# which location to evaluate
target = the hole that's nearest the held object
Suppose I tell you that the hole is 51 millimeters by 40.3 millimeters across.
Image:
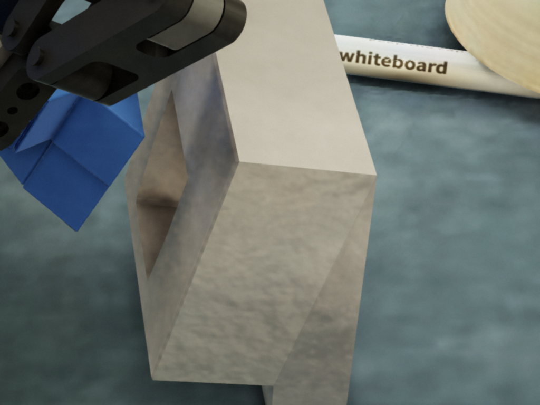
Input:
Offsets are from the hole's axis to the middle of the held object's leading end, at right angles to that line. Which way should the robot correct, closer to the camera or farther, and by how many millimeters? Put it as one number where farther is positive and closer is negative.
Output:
-4.0 mm
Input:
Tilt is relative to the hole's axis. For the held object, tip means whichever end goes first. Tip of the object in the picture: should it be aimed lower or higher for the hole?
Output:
higher
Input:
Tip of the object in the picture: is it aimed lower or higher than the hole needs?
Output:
lower
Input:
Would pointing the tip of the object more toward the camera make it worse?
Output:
No
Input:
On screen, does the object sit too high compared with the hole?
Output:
Yes
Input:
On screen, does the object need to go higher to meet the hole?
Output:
No
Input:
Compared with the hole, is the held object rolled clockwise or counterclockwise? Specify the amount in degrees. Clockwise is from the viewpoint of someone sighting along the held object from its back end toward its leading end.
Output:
2 degrees counterclockwise
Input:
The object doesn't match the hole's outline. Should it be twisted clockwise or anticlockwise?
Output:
clockwise
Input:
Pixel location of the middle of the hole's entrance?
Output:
[159, 188]
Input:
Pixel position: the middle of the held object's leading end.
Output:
[107, 150]
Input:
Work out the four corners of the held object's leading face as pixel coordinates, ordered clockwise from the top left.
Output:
[135, 67], [149, 134], [79, 234], [68, 165]
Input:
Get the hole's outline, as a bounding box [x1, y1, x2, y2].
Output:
[135, 88, 188, 286]
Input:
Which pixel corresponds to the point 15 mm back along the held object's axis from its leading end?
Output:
[65, 137]
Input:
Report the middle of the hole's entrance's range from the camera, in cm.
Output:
46.6 cm
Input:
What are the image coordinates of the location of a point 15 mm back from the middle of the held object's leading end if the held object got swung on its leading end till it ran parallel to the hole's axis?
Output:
[61, 146]
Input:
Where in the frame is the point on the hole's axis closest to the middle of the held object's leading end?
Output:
[106, 183]
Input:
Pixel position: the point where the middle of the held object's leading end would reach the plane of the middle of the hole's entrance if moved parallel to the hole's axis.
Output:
[159, 156]
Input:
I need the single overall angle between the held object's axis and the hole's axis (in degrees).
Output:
16
